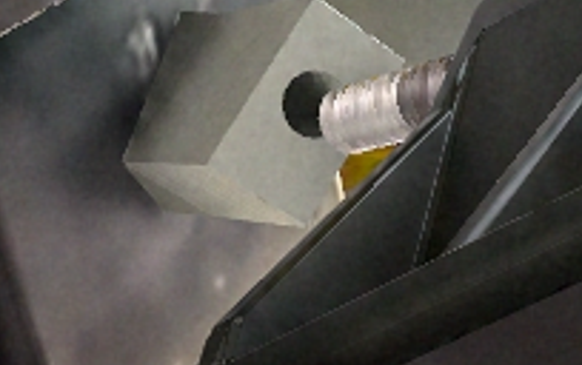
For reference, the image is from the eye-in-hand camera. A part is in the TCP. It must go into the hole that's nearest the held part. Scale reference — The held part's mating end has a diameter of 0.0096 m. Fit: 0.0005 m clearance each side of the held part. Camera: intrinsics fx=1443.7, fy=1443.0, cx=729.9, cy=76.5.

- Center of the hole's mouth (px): (315, 104)
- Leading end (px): (342, 121)
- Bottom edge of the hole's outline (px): (316, 139)
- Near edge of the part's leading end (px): (314, 121)
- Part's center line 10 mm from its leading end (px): (388, 109)
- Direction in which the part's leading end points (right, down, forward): [-0.79, 0.19, 0.58]
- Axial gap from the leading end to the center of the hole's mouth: 21.0 mm
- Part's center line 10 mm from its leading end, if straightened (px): (372, 120)
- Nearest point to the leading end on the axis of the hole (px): (372, 101)
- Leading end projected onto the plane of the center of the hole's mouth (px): (287, 122)
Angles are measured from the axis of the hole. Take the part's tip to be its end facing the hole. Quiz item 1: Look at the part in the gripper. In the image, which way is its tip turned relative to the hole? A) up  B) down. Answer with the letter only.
B
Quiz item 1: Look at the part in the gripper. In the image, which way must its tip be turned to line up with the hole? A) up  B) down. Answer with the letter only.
A
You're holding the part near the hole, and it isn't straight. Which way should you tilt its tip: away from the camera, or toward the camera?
away
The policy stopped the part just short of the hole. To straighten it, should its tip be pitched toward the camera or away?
Its tip should be pitched away from the camera.
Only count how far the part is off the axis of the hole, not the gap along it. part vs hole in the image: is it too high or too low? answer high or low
low
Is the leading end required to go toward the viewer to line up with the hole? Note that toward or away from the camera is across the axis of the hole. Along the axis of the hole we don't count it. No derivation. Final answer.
No
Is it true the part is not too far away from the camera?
Yes
